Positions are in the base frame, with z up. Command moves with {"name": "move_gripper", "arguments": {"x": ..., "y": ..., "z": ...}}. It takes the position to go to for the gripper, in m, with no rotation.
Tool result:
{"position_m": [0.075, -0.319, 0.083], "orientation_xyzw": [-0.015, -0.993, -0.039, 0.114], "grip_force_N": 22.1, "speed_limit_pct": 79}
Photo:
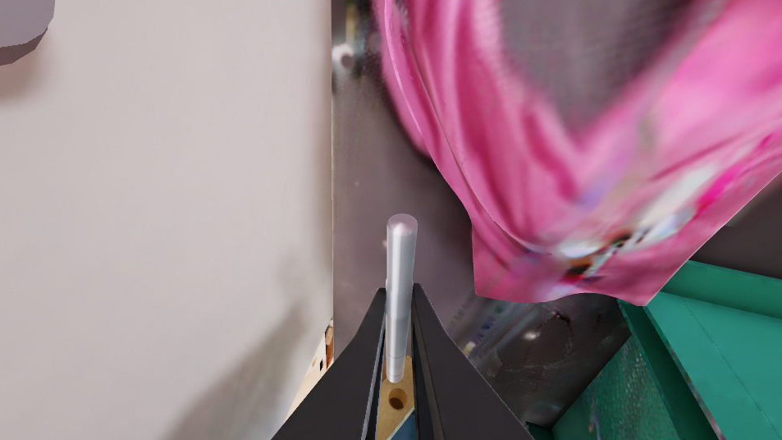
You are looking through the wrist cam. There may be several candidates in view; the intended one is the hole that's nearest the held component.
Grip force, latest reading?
22.1 N

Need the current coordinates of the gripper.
[0.075, -0.319, 0.083]
